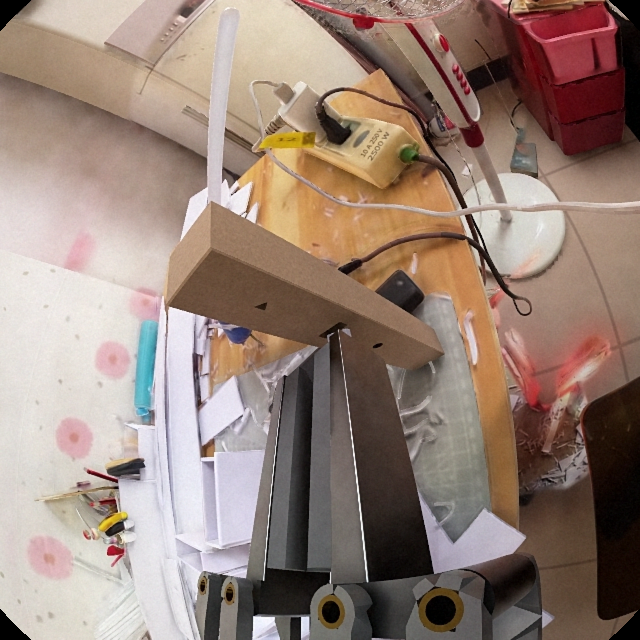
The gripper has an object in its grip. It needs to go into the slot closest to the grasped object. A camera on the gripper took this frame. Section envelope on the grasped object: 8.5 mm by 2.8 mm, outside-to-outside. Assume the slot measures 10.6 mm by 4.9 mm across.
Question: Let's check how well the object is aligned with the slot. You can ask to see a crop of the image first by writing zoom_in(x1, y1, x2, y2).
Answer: zoom_in(290, 260, 390, 360)
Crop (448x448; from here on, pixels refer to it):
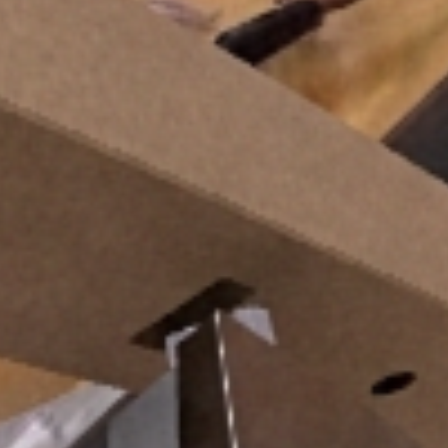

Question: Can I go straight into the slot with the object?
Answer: Not yet. Tilt the object's rear end 5 degrees right and 15 degrees closer to the camera, pivoting on its leading end. Move the object 1.6 mm left and 0.8 mm farther from the camera. Then slide it straight in.

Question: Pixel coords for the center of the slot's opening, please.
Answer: (192, 316)

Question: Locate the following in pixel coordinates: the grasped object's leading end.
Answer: (215, 322)

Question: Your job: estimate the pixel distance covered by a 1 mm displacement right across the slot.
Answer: 12.5

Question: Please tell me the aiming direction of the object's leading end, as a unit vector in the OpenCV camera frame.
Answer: [-0.20, -0.95, 0.25]

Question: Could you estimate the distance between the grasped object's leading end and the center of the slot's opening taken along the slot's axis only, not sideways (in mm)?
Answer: 1.5

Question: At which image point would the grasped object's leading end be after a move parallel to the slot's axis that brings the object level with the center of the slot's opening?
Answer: (210, 306)

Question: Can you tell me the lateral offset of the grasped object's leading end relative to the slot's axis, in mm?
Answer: 1.8
